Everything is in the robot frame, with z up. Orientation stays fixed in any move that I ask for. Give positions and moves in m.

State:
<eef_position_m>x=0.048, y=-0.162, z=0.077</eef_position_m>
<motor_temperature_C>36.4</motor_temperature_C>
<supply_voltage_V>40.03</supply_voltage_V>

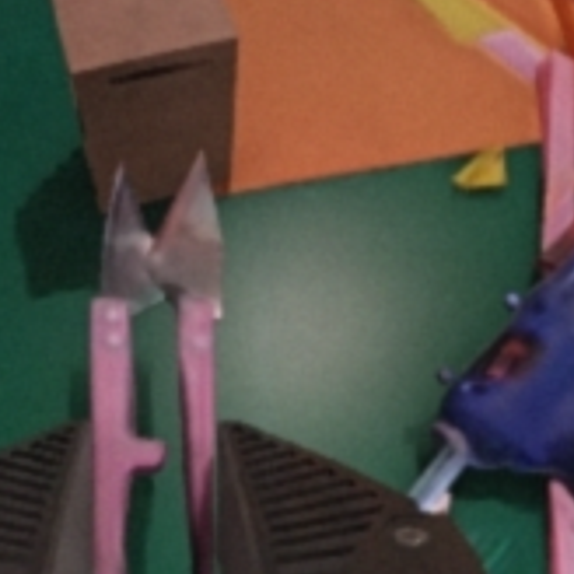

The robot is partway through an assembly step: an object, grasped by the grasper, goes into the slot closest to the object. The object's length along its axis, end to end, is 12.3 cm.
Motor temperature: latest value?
36.4 C
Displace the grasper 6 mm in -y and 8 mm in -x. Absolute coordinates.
x=0.040, y=-0.168, z=0.077
